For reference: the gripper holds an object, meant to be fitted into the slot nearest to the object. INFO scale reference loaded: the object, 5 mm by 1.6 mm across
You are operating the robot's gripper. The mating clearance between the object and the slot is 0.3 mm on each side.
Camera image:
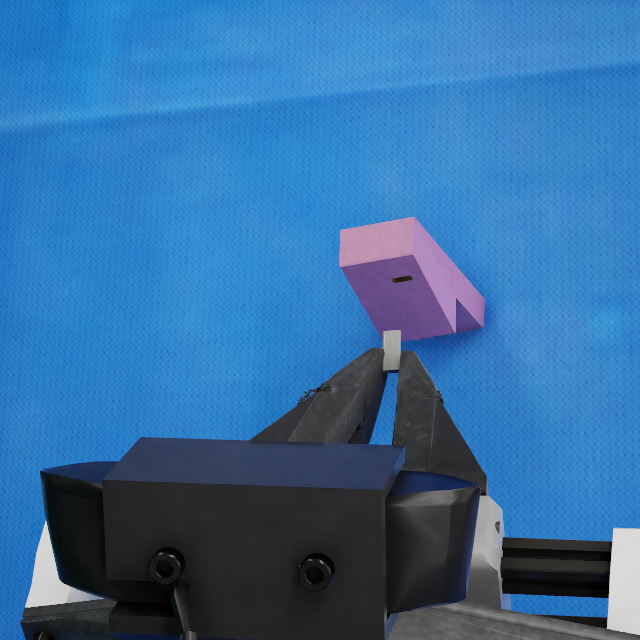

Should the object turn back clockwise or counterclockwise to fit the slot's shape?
counterclockwise
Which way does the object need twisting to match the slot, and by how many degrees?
Counterclockwise, 10.6°
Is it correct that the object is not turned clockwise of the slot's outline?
No
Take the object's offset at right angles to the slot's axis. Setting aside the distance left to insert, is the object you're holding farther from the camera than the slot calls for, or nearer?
Nearer
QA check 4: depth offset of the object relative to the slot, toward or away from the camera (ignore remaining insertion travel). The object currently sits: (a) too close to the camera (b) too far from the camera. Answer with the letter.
a
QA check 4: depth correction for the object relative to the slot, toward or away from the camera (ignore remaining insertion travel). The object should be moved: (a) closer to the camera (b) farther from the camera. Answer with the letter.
b
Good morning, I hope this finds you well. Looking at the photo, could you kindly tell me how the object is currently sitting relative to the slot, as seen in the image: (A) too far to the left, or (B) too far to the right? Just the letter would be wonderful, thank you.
A
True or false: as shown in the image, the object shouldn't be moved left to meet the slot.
True
